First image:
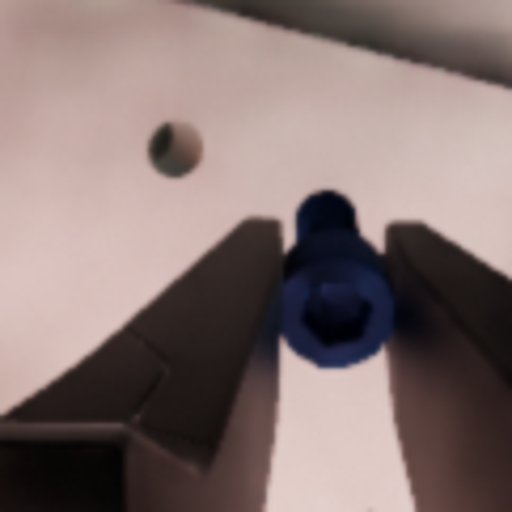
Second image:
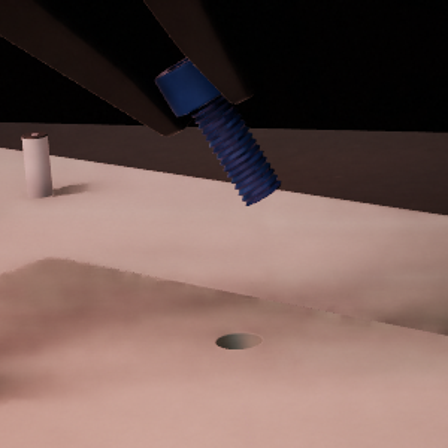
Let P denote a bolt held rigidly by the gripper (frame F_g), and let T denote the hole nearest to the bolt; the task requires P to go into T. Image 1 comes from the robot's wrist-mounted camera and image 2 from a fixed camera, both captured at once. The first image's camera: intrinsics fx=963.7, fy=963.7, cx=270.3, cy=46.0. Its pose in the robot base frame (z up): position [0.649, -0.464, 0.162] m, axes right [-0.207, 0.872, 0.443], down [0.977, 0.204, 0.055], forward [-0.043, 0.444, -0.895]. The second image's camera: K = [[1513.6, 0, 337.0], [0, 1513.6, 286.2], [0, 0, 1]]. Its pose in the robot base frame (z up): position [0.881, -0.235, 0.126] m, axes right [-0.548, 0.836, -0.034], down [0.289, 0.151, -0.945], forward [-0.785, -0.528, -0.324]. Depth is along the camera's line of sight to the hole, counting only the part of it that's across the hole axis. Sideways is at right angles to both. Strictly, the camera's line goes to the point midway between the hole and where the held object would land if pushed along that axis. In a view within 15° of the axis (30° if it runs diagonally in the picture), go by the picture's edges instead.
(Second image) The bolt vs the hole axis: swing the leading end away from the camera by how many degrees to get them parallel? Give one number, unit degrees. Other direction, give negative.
5
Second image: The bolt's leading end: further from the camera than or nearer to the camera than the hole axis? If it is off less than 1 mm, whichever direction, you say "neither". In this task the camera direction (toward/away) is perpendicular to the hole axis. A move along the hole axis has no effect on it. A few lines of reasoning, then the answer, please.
The second image: leading end at (263, 194), hole at (239, 340)
The first image: leading end at (326, 217), hole at (176, 149)
Let g be the gap along the axis, d the offset away from the second image's camera, and s the offset to the right in the second image
s ≈ 6.2 mm
In the second image it looks 26.7 mm out along the axis: 0.93 g + 0.35 d = 26.7
In the first image it looks 21.7 mm out along the axis: 0.39 g - 0.7 d + 0.6 s = 21.7
Solving: g = 31.7 mm, d = -8.0 mm
Answer: Nearer
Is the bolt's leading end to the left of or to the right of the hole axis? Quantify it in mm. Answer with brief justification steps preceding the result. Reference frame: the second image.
Leading end at (263, 194), hole at (239, 340)
Gap along the axis ≈ 31.7 mm
Pushed straight in, it lands at (271, 354)
Its miss has a component of 32.0 px to the right
Scale that way ≈ 5.15 px/mm
Offset = 32.0 / 5.15 = 6.2 mm
Answer: Right, 6.2 mm
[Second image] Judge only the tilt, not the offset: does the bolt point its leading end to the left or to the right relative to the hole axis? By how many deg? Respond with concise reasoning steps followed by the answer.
Leading end at (263, 194)
20 mm back along its center line: (207, 101)
If it were straight, that would be at (258, 87)
The difference has a component of 51.3 px to the left
At about 5.52 px/mm, that's 51.3 / 5.52 = 9.3 mm
Its rear end leans asin(9.3 / 20) = 28° that way, so its leading end points to the right
Answer: Right, 28°
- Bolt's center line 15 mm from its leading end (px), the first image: (330, 262)
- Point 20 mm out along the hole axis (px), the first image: (227, 170)
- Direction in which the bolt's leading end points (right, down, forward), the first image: [0.02, -0.18, 0.98]
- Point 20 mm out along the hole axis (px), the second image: (233, 243)
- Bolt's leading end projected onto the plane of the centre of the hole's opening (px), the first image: (229, 175)
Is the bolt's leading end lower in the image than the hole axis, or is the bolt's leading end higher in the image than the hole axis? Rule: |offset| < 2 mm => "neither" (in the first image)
neither
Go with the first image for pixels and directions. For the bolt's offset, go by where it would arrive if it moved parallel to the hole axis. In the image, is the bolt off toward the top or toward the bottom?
Bottom
